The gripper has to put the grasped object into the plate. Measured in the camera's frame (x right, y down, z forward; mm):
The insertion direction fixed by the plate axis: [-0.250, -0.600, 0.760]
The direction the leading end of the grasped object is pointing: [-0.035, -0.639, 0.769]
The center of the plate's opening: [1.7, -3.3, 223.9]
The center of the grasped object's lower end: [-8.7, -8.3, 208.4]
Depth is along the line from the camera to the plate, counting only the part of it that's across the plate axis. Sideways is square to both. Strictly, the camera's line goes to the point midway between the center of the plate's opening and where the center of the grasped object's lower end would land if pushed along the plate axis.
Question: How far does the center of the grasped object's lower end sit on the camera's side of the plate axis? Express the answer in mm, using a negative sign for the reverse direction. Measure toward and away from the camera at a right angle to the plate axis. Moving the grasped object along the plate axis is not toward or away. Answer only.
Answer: 16.6
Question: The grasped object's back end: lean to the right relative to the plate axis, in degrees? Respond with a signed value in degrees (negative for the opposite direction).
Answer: -12
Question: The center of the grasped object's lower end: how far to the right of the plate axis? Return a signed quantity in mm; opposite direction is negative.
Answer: -7.8
